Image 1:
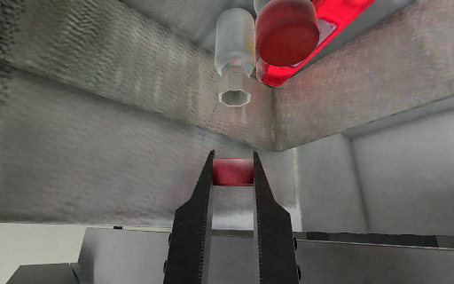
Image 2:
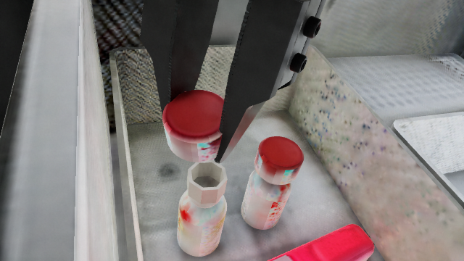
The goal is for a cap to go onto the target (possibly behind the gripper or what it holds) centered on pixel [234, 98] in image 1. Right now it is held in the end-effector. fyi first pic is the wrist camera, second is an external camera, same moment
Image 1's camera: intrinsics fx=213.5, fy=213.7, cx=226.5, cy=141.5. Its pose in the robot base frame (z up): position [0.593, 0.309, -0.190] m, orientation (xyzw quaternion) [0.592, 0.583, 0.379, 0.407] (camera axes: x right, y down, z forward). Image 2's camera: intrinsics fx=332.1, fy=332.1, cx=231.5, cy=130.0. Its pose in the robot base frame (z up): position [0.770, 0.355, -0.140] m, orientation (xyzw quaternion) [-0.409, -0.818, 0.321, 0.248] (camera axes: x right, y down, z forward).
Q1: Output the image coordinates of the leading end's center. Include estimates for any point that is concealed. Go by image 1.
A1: (233, 159)
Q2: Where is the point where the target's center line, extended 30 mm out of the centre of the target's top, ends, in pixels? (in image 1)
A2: (233, 151)
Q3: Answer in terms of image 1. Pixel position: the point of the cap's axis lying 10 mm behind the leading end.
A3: (233, 179)
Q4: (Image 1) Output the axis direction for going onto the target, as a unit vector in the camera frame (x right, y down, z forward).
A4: [0.03, -0.92, 0.38]
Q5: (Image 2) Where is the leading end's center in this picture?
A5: (199, 135)
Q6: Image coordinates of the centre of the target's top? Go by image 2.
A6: (207, 174)
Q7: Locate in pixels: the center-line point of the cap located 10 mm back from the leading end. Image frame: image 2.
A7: (197, 118)
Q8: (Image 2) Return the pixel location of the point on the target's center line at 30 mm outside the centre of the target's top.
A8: (214, 123)
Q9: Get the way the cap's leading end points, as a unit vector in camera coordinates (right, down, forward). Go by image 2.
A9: [-0.03, 0.60, 0.80]
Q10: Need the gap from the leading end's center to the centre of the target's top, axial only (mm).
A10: 30.8 mm
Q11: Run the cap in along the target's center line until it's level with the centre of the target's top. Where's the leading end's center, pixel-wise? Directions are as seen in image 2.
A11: (193, 188)
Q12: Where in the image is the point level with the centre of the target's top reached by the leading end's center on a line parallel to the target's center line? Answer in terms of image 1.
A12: (234, 108)
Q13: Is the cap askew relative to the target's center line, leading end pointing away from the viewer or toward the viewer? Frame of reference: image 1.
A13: Toward
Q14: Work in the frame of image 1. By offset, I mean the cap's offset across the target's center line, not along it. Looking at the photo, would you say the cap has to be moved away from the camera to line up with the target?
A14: No
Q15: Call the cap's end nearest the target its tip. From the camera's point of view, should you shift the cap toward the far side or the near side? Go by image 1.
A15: The near side
